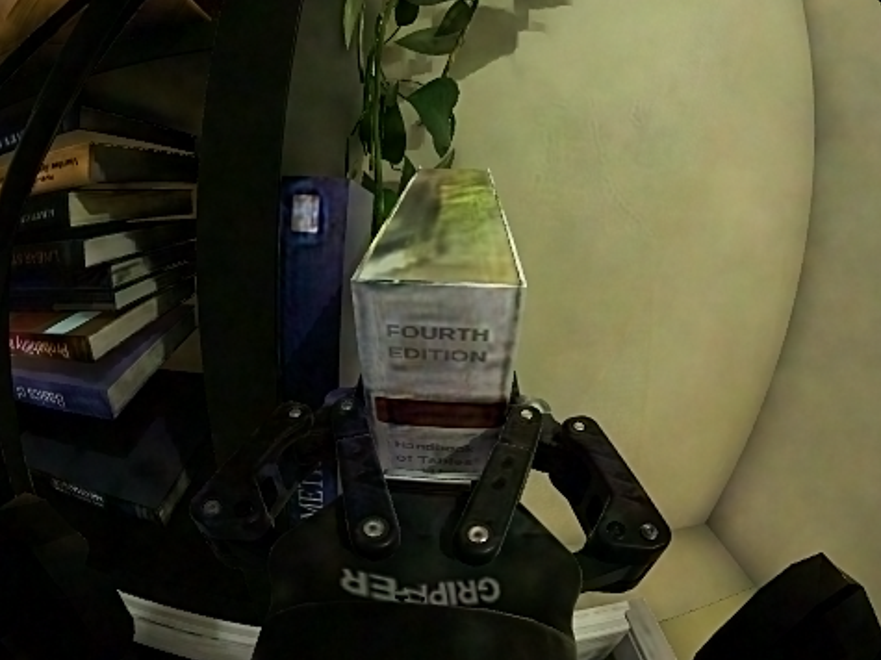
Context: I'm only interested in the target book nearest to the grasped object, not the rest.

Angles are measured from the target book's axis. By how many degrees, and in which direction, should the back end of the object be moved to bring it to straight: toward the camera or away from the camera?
11°, away from the camera

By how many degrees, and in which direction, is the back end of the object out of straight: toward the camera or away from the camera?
11°, toward the camera

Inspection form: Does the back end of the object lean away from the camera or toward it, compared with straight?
The back end leans 11° toward the camera.
